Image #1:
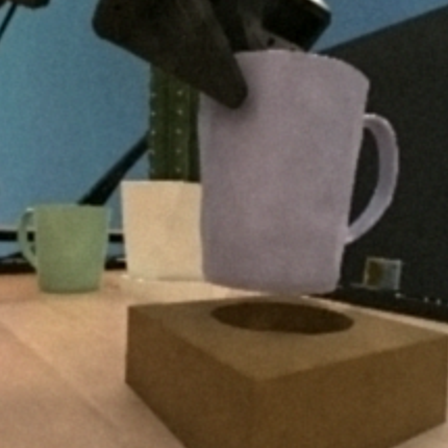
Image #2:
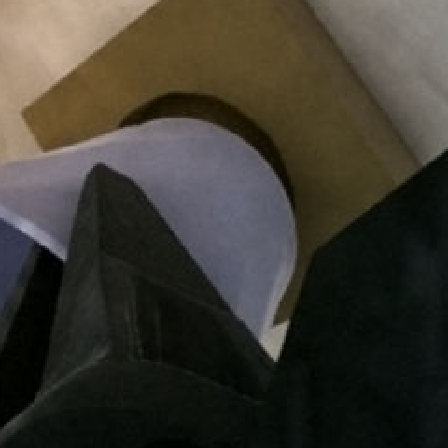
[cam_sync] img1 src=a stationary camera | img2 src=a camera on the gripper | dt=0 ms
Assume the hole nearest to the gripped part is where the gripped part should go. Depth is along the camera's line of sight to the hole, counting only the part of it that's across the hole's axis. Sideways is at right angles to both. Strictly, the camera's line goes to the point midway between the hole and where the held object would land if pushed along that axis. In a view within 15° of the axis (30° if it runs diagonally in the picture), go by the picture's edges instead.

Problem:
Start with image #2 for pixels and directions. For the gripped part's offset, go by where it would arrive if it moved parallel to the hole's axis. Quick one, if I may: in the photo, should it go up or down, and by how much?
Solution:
Up, 7.0 mm
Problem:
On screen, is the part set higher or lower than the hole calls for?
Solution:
lower
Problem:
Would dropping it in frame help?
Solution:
No
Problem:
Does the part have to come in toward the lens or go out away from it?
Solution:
out
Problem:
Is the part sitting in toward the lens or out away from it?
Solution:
in
